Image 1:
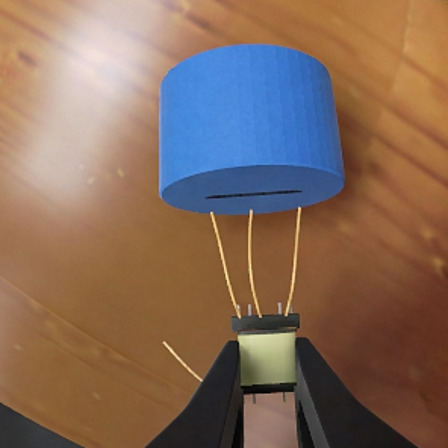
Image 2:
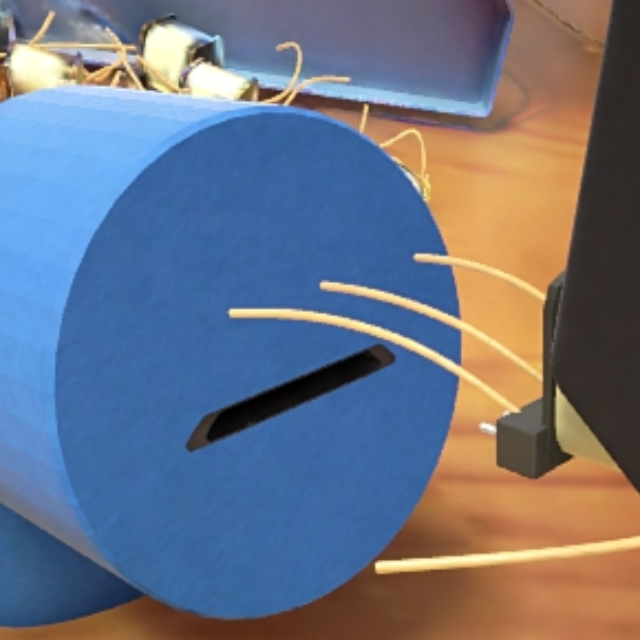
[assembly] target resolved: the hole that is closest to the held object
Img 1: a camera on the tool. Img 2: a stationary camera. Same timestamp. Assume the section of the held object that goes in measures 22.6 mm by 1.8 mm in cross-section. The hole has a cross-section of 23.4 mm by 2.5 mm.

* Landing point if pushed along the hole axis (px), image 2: (281, 269)
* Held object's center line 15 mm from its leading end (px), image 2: (450, 315)
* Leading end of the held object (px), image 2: (331, 281)
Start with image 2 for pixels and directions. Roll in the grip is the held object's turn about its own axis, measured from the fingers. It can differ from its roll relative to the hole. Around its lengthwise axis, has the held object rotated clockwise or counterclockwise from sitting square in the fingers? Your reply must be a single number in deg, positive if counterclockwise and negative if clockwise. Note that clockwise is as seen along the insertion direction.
-1
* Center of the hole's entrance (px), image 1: (252, 194)
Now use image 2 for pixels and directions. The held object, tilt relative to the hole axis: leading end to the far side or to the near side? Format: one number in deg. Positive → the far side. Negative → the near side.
0
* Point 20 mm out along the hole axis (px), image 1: (257, 266)
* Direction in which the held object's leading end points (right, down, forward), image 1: [-0.05, -0.97, 0.24]
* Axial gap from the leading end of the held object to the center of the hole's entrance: 7 mm
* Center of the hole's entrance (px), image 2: (299, 391)
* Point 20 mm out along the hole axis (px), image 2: (439, 442)
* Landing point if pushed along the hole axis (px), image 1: (253, 181)
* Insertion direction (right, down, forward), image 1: [-0.06, -0.97, 0.25]
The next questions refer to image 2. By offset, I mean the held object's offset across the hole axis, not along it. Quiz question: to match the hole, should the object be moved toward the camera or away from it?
Away from it
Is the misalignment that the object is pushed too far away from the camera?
No
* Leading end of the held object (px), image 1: (255, 209)
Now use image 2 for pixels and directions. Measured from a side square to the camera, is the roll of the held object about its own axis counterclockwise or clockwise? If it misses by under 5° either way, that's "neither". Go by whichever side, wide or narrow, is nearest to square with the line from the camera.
Counterclockwise
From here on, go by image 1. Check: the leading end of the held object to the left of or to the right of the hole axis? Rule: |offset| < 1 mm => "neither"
neither
